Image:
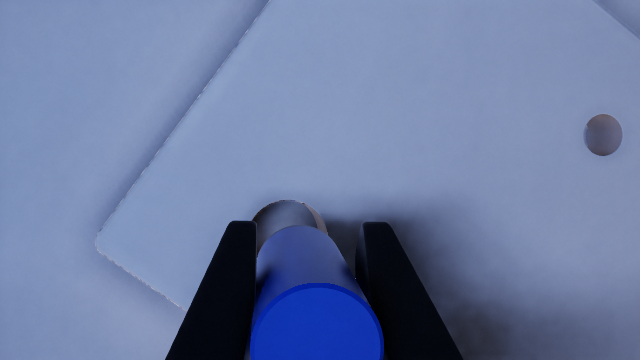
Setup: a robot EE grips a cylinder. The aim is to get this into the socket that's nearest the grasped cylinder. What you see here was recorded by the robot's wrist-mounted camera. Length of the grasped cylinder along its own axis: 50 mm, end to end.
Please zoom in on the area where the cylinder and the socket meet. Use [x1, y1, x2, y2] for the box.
[230, 140, 450, 360]
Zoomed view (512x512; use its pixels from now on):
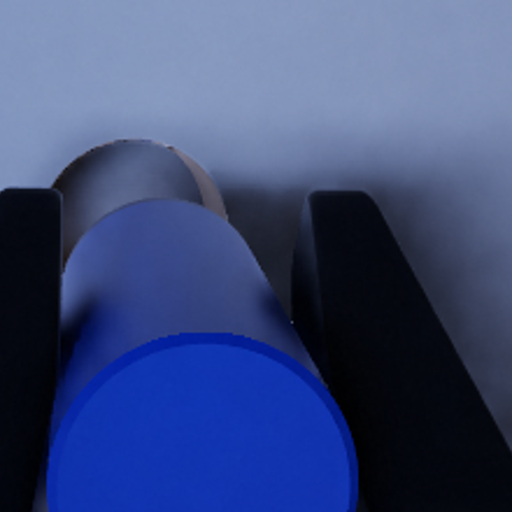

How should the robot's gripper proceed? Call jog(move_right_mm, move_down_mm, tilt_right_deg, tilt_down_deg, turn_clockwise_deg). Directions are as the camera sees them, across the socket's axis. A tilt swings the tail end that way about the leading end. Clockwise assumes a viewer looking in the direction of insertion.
jog(-0.7, -3.3, 5, -3, 0)

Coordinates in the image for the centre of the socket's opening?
(133, 234)

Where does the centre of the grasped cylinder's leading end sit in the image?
(161, 296)

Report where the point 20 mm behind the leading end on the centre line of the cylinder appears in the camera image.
(173, 352)

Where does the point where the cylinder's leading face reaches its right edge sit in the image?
(261, 295)

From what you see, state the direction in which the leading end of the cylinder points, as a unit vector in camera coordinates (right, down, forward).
[-0.07, -0.08, 0.99]

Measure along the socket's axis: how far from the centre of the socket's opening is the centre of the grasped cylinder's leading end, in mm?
Can't tell exactly when looking along the axis: roughly 2 to 18 mm. A side view would help.

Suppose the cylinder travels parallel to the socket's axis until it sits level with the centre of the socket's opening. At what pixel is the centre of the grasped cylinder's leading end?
(141, 272)
